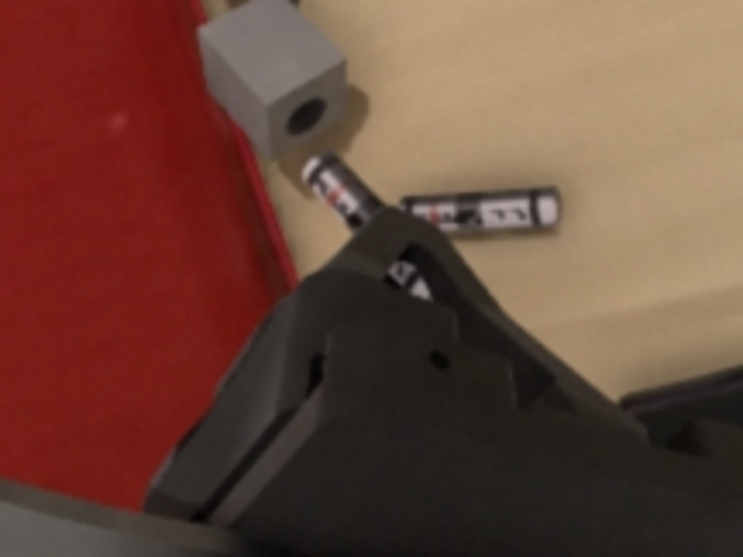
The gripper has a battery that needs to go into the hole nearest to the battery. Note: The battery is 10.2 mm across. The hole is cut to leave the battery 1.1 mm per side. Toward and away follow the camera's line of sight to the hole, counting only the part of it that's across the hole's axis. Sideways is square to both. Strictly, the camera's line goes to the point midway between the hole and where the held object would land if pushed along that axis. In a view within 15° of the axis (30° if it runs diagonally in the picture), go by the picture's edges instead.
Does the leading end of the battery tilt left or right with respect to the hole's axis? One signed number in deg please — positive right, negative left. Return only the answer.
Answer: 0.2

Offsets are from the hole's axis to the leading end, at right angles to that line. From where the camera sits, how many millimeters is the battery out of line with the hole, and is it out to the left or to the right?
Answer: 5.9 mm, to the left

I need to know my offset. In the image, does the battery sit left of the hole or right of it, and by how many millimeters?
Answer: Left of it, 5.9 mm
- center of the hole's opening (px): (306, 116)
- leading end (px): (315, 161)
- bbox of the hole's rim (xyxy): [286, 97, 325, 135]
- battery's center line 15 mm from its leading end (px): (354, 203)
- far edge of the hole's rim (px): (314, 125)
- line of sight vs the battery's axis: 63.9°
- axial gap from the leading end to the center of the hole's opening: 12.2 mm
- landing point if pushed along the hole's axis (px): (285, 129)
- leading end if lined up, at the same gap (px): (336, 148)
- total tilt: 0.3°
